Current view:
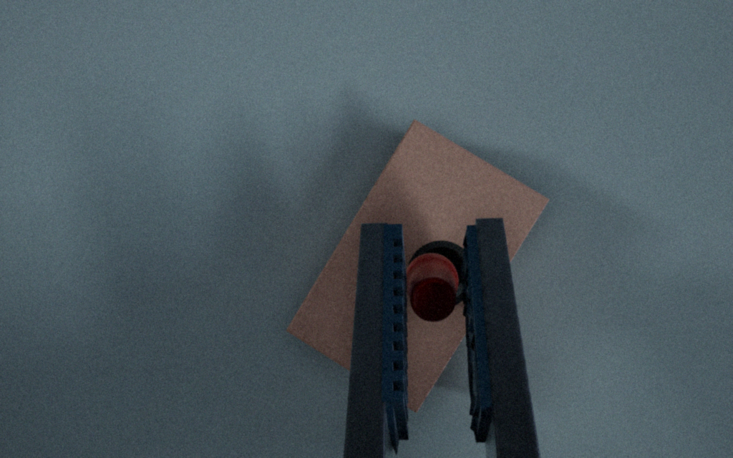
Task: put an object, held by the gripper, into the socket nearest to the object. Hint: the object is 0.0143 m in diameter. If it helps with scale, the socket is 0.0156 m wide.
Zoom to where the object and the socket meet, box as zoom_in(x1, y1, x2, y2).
zoom_in(370, 200, 520, 350)
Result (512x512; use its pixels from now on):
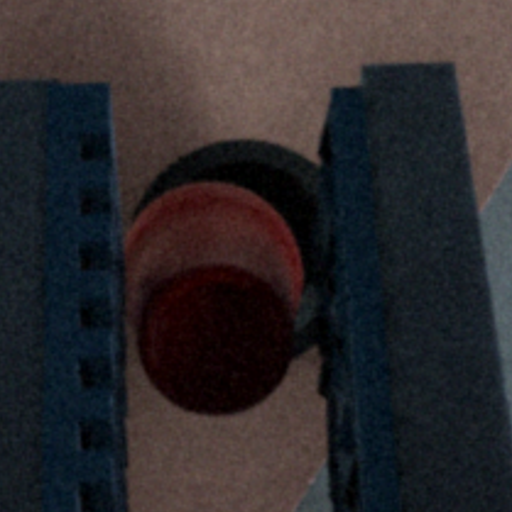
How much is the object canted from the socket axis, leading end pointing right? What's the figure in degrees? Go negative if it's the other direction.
+1
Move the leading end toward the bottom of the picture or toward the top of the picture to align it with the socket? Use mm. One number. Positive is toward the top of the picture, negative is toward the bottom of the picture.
+1
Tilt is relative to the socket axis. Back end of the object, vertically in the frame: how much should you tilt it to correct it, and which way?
4°, up
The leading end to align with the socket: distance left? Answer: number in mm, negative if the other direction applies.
-3
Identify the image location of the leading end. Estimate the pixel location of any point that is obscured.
[209, 269]
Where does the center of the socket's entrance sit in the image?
[243, 254]
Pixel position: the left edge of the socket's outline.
[148, 254]
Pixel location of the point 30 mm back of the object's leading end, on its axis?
[215, 336]
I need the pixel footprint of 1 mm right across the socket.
12.1
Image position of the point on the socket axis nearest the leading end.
[246, 262]
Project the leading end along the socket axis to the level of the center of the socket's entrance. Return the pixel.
[207, 261]
